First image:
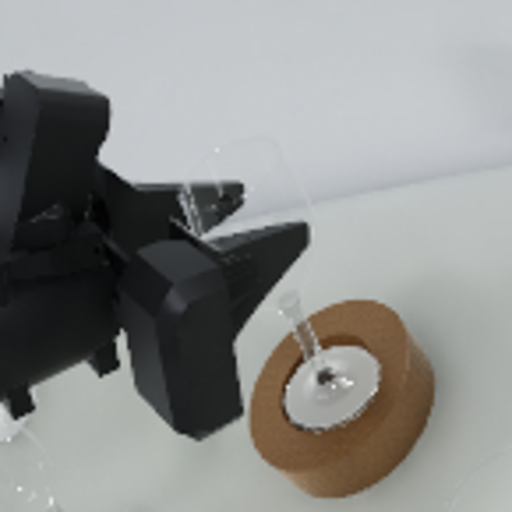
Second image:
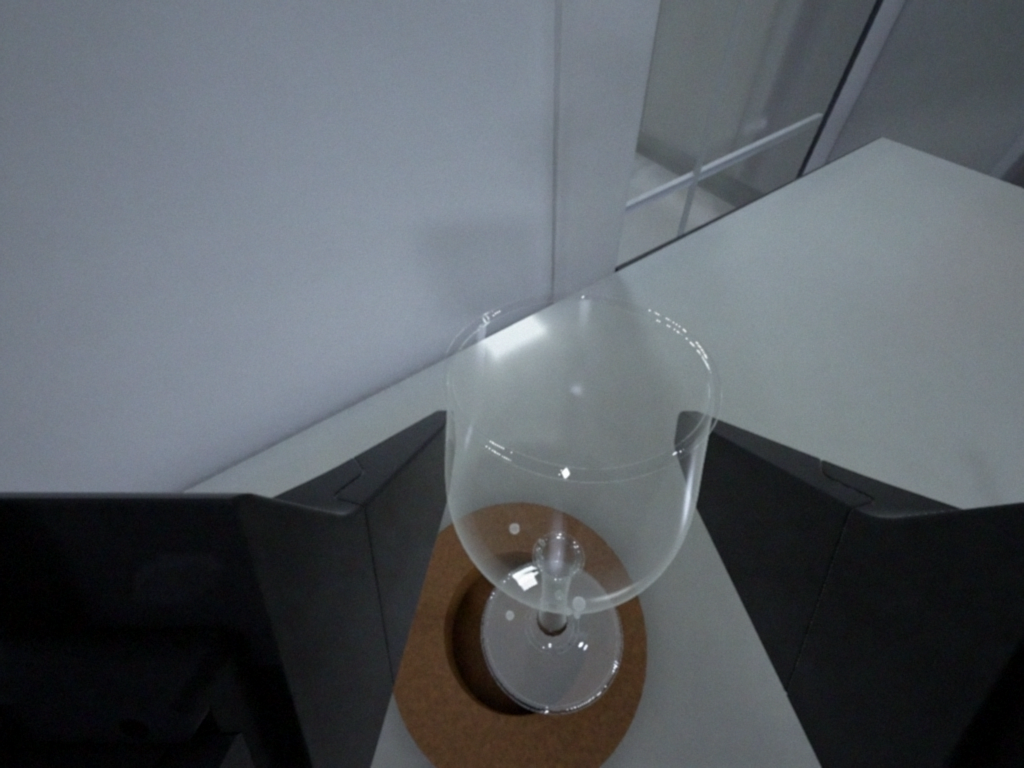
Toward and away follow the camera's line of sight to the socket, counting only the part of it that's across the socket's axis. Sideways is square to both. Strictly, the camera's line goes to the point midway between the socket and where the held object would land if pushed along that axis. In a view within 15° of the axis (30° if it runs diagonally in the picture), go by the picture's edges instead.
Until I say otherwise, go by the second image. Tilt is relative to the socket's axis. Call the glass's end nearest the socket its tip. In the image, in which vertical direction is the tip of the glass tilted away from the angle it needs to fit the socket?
Down

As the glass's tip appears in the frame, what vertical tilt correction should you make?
Tip tilted up

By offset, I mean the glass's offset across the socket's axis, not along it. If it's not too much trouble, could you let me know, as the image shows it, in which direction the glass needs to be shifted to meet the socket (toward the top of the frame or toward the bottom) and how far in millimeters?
Toward the top of the frame, 2.0 mm

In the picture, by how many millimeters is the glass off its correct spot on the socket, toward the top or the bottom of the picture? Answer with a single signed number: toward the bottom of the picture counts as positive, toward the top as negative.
+2.0 mm

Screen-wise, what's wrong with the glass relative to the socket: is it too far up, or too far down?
It's too far down on the screen.

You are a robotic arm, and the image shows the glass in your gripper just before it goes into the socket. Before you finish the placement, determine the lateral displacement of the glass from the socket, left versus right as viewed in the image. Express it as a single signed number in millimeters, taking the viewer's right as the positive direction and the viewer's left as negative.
+14.5 mm

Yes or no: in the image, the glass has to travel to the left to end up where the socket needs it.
Yes

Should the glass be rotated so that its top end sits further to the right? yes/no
no
